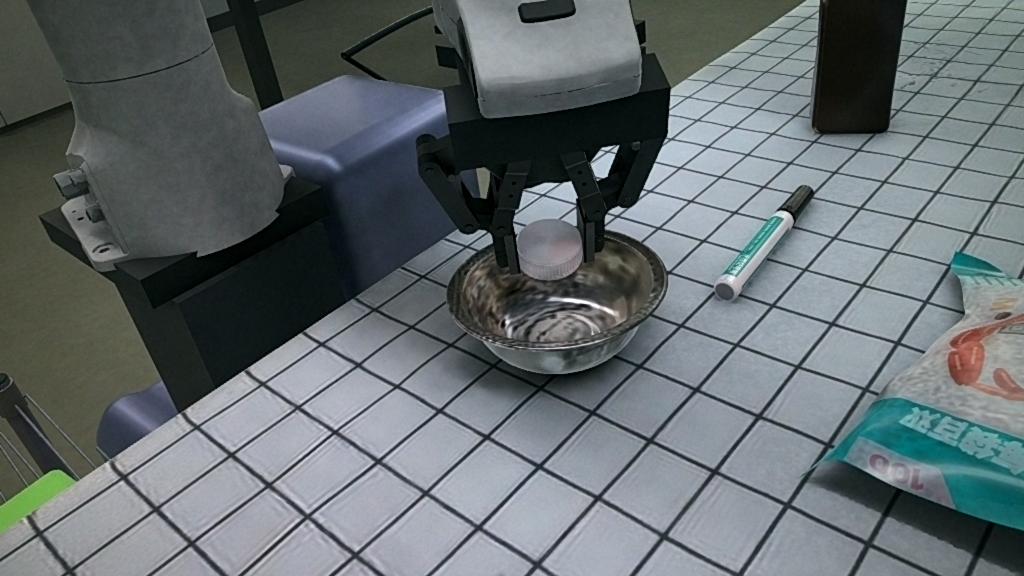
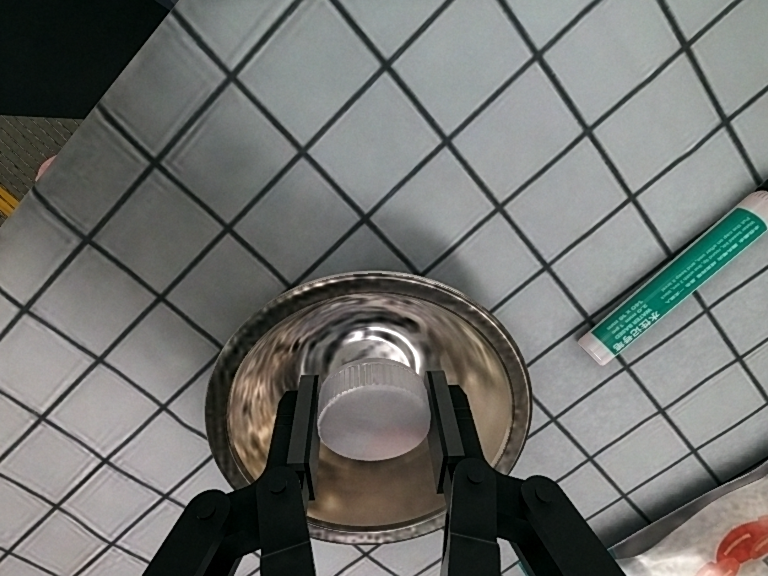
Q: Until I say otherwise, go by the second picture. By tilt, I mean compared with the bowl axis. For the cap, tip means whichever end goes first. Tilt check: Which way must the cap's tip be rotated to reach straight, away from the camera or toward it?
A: The tip must be rotated 13° away from the camera.
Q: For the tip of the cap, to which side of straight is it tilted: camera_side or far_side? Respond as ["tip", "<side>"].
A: ["tip", "camera_side"]
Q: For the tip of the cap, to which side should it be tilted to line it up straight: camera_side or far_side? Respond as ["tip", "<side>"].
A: ["tip", "far_side"]
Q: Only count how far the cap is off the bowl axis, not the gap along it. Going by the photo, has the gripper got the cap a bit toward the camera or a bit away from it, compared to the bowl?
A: A bit toward the camera, 18.0 mm.
